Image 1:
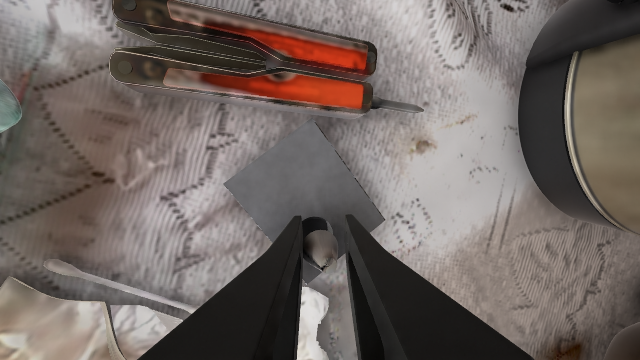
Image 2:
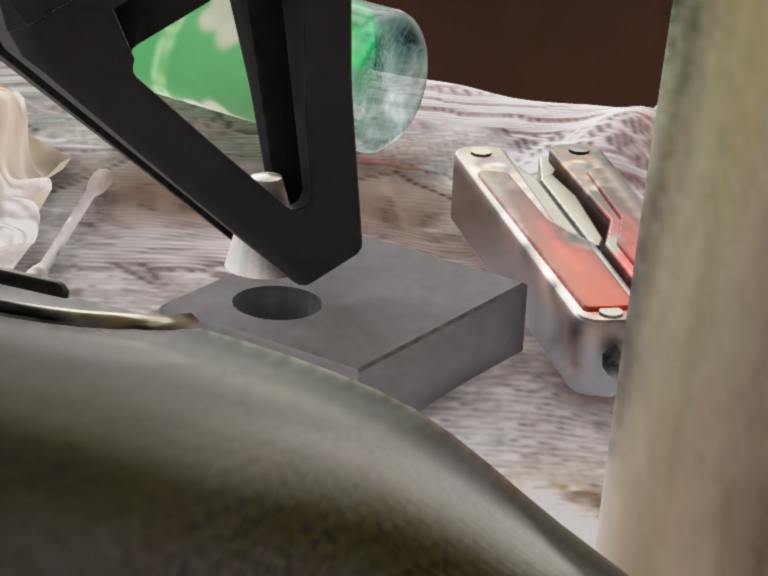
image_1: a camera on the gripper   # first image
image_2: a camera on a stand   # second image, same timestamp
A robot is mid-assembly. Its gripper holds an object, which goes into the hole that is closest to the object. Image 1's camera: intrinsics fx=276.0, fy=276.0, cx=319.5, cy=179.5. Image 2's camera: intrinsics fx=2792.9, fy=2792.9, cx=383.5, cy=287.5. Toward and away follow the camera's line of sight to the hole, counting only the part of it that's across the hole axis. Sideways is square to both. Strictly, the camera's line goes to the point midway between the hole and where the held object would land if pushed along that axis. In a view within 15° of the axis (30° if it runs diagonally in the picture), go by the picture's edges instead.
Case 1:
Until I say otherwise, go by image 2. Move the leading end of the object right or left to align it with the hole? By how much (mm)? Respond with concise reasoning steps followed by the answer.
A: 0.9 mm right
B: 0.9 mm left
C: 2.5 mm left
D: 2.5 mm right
Leading end at (265, 265), hole at (277, 302)
Gap along the axis ≈ 8.4 mm
Pushed straight in, it lands at (264, 305)
Its miss has a component of 12.9 px left
Scale that way ≈ 5.12 px/mm
Offset = 12.9 / 5.12 = 2.5 mm
So: D

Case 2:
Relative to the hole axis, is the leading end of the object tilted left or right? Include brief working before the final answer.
Leading end at (265, 265)
10 mm back along its center line: (265, 217)
If it were straight, that would be at (267, 217)
The difference has a component of 1.7 px left
At about 5.19 px/mm, that's 1.7 / 5.19 = 0.3 mm
Its back end leans asin(0.3 / 10) = 2° that way, so its leading end points right
So: right

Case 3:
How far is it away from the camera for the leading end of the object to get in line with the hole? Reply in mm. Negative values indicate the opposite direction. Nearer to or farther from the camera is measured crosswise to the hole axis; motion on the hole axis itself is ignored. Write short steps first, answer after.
Image 2: leading end at (265, 265), hole at (277, 302)
Image 1: leading end at (319, 248), hole at (314, 235)
Let g be the gap along the axis, d the offset away from image 2's camera, and s the offset to the right in image 2
s ≈ -2.5 mm
In image 2 it looks 7.0 mm out along the axis: 0.93 g + 0.38 d = 7.0
In image 1 it looks 5.6 mm out along the axis: 0.32 g - 0.7 d - 0.64 s = 5.6
Solving: g = 8.3 mm, d = -1.9 mm
So: 1.9
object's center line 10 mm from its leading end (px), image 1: (324, 257)
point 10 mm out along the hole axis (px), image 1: (318, 242)
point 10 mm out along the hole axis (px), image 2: (279, 255)
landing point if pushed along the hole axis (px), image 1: (316, 242)
